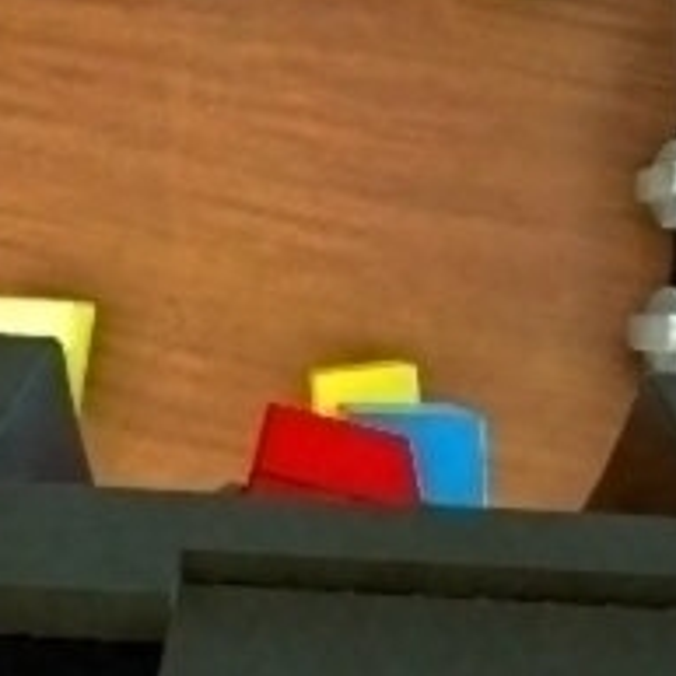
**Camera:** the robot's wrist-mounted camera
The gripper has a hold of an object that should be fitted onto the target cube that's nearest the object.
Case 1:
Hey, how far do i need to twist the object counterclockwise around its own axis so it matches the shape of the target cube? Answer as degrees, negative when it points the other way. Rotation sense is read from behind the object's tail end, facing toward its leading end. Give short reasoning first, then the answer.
Across its leading end, its midline runs from (249, 475) to (393, 512)
Matched to the target cube, that would run from (246, 491) to (395, 496)
So it's rolled about 12° clockwise
Answer: 12
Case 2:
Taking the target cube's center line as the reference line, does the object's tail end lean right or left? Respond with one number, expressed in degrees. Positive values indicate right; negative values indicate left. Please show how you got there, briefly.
Leading end at (321, 493)
10 mm back along its center line: (320, 520)
If it were straight, that would be at (325, 504)
The difference has a component of 4.4 px left
At about 5.43 px/mm, that's 4.4 / 5.43 = 0.8 mm
Its tail end leans asin(0.8 / 10) = 5° that way, so its leading end points right
Answer: -5
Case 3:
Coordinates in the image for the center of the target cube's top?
(416, 491)
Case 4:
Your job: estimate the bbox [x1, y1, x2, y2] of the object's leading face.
[228, 399, 412, 588]
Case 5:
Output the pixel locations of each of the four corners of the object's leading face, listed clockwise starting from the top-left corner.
(268, 399), (412, 436), (374, 588), (228, 551)
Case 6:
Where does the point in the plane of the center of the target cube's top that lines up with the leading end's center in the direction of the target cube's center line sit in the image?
(319, 489)
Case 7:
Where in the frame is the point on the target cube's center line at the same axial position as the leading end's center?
(421, 496)
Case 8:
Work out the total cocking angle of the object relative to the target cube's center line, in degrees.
16°
